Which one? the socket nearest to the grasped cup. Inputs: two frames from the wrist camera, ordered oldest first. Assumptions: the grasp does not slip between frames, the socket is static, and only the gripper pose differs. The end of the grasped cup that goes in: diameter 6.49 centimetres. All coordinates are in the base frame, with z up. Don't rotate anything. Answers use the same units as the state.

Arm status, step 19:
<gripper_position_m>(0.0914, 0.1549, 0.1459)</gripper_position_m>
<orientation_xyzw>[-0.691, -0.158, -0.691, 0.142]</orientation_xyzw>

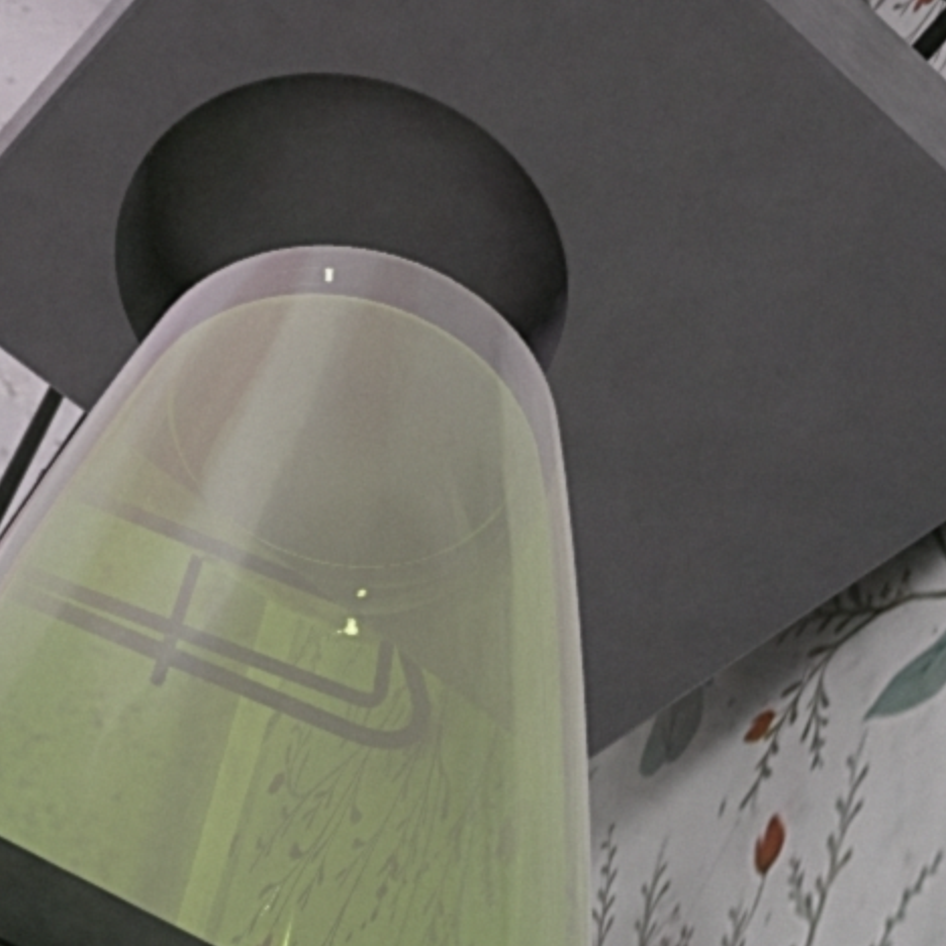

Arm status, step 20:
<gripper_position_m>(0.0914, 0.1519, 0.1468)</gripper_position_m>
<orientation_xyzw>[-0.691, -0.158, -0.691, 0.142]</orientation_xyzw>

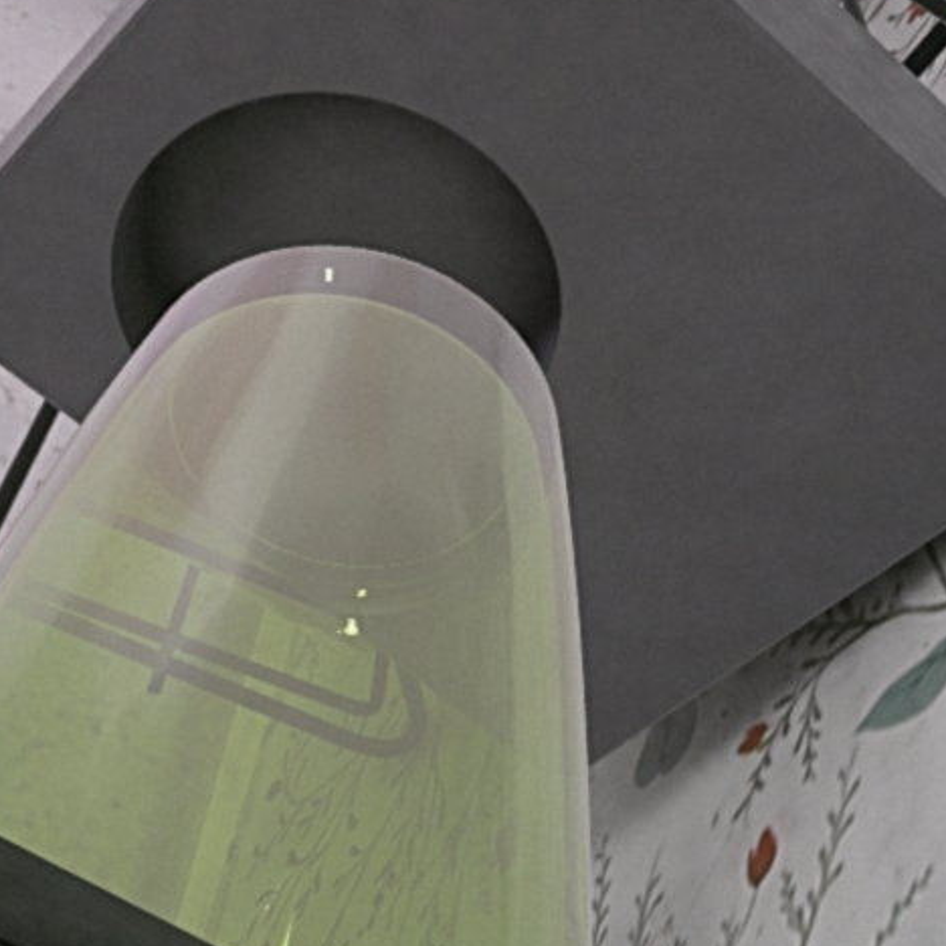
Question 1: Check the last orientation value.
[-0.691, -0.158, -0.691, 0.142]
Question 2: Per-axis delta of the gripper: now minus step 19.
(0.0000, -0.0030, 0.0009)
